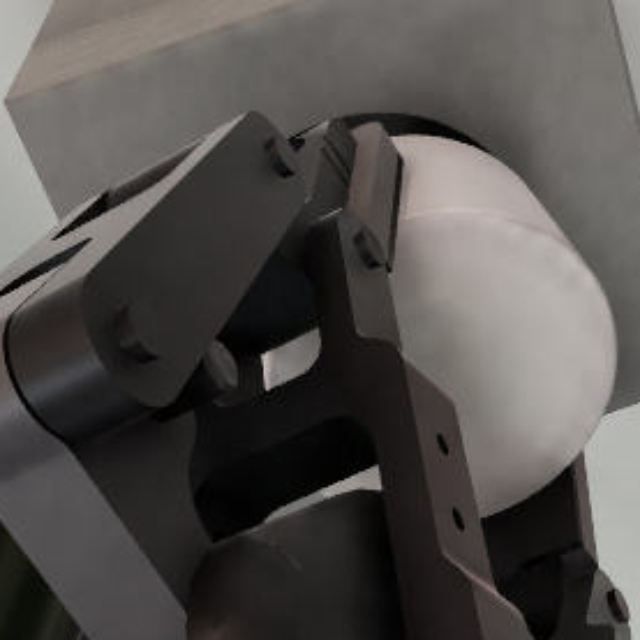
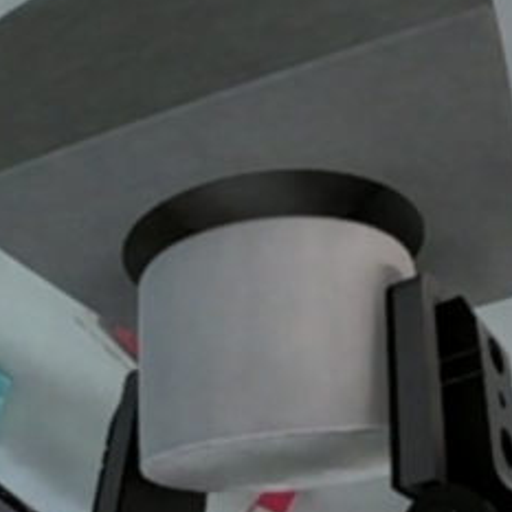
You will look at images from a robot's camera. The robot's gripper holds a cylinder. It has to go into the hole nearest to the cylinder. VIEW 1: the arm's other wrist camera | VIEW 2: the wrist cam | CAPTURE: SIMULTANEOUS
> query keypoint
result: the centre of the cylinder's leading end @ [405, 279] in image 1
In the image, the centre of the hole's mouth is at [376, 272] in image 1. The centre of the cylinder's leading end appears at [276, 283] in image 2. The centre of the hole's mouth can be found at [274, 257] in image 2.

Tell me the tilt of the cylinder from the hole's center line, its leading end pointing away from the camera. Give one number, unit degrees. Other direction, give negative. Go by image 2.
-1

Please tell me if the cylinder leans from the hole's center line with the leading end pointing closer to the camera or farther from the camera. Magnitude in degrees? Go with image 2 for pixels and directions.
closer, 1°

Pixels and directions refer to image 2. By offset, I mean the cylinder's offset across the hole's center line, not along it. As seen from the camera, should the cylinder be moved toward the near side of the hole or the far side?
near

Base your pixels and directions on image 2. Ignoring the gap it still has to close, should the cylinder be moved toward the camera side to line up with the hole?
Yes

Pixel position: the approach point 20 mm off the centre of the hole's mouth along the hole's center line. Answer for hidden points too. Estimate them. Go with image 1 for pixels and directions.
[392, 319]

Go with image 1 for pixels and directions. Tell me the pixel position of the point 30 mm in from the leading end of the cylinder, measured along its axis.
[437, 357]

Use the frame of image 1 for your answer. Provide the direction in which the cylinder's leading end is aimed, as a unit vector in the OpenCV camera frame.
[-0.18, -0.40, 0.90]

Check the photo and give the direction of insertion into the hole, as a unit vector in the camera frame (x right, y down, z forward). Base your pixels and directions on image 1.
[-0.16, -0.39, 0.91]

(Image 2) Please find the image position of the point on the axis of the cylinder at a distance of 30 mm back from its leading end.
[290, 431]

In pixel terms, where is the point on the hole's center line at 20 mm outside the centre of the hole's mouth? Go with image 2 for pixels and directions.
[285, 354]

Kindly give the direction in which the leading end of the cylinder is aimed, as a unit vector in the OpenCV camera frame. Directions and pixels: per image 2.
[-0.09, -0.81, 0.58]

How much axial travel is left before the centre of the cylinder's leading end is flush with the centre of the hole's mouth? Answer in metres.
0.0033 m

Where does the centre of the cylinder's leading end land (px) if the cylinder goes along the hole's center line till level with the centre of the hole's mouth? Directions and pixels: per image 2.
[275, 269]

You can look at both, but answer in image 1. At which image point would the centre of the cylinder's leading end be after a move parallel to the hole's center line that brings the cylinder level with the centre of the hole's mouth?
[402, 272]
